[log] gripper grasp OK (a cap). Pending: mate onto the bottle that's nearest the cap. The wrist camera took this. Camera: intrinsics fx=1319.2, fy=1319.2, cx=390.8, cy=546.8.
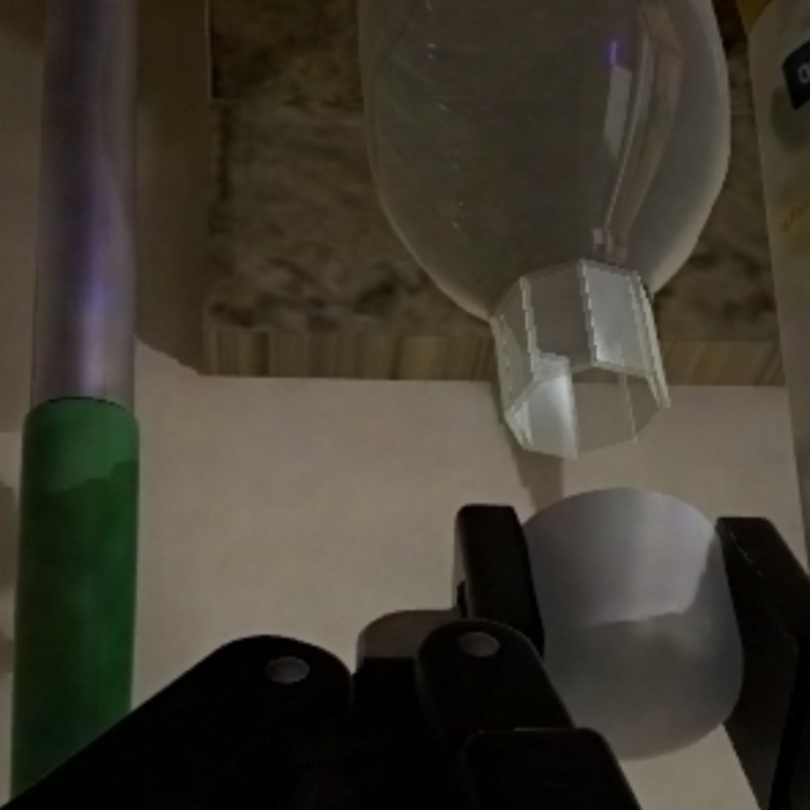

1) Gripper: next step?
Swing the cap's rear end 15 degrees away from the viewer, pivoting on its leading end. Shift the cap 1.8 mm away from the viewer. Then guide it straight on.
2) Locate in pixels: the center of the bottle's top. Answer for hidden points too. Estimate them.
(586, 412)
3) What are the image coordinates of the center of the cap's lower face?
(610, 568)
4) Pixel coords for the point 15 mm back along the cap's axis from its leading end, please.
(623, 657)
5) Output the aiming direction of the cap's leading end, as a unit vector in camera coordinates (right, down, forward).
[0.01, -0.70, 0.71]
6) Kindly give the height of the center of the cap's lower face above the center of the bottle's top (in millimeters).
26.1
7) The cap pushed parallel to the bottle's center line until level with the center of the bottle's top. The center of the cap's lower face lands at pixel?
(586, 405)
